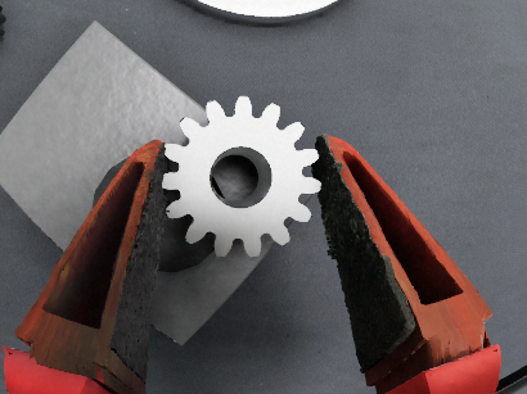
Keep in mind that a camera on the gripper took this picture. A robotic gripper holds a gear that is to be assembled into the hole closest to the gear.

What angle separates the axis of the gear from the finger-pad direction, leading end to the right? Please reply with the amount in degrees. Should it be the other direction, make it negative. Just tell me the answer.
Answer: 0
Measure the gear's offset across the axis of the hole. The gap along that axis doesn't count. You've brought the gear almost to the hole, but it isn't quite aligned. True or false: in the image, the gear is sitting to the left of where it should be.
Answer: False
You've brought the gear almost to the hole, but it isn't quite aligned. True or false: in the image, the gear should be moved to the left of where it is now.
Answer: True
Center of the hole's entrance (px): (157, 219)
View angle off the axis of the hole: 12°
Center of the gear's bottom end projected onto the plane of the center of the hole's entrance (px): (234, 177)
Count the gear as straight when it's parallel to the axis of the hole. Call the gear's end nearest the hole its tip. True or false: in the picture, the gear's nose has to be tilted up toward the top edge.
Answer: True
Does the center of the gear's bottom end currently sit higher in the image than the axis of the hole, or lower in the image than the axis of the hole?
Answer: Higher
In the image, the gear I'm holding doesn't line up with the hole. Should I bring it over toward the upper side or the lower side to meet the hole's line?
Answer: lower
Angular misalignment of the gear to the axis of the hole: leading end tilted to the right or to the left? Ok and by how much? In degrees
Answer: 0°
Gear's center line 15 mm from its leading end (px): (238, 177)
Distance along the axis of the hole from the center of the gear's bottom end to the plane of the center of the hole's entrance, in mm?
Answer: Unclear from nearly end-on: about 0 to 8 mm. A side view would help.
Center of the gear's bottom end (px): (234, 177)
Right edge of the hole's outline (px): (228, 220)
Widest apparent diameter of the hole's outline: 139 px
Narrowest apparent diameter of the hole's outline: 131 px
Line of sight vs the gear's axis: 4°
